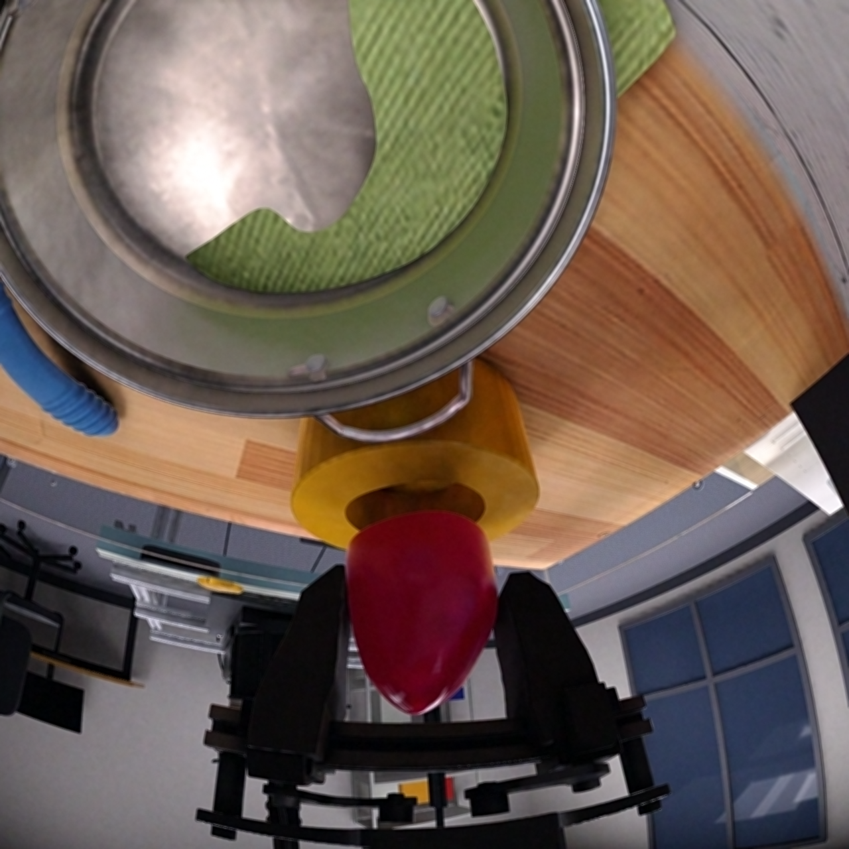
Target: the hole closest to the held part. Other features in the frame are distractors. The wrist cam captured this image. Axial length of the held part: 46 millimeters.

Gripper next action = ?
Tilt the held part's back end 17° further from the camera, pivoting on its leading end. Then push it straight in.

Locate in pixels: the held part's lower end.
[419, 557]

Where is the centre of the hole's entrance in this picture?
[416, 515]

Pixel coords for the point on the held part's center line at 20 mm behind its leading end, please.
[422, 616]

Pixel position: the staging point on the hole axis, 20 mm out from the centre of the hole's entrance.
[419, 577]

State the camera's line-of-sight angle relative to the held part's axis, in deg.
53

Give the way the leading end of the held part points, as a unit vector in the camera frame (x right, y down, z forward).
[-0.05, -0.57, 0.82]

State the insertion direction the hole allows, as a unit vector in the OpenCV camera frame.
[-0.06, -0.78, 0.62]

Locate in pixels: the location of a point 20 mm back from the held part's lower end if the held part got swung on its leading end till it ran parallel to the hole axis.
[423, 623]

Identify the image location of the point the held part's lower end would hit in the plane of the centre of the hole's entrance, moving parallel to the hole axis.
[416, 515]
